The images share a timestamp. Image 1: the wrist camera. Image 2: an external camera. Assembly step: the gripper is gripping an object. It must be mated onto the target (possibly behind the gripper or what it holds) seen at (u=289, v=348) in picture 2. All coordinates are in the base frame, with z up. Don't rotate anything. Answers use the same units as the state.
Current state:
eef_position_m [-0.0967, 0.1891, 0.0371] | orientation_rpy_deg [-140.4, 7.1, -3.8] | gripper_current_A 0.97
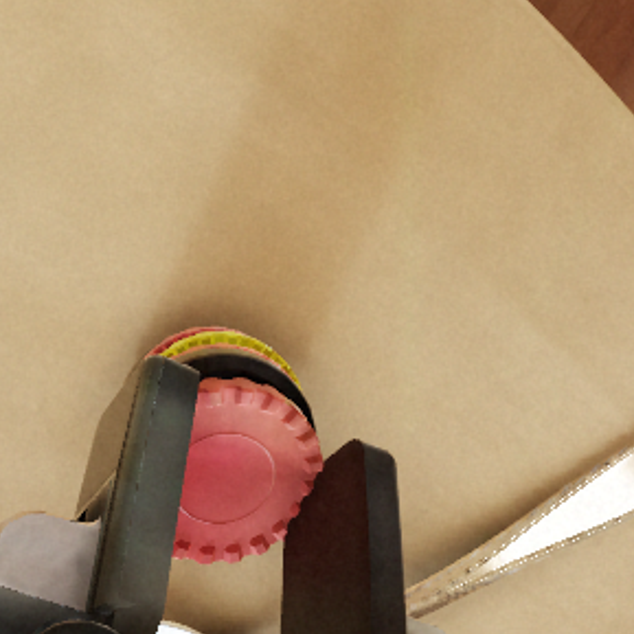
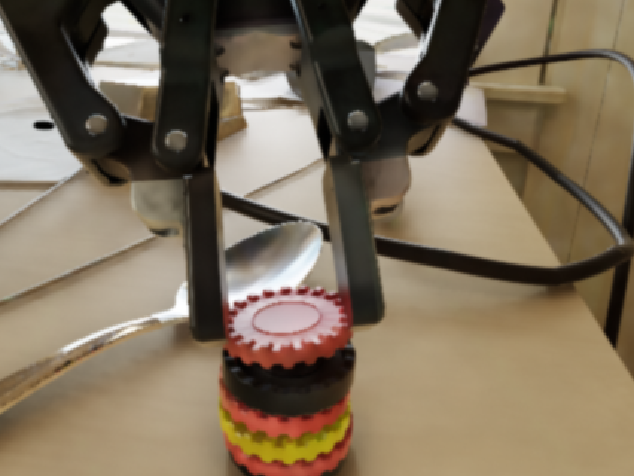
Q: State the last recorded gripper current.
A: 0.97 A
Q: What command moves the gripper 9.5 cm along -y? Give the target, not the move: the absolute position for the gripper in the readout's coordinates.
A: [-0.0967, 0.0941, 0.0371]
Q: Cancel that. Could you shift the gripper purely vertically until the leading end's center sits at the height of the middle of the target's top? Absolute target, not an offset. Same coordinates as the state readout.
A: [-0.0967, 0.1891, 0.0345]
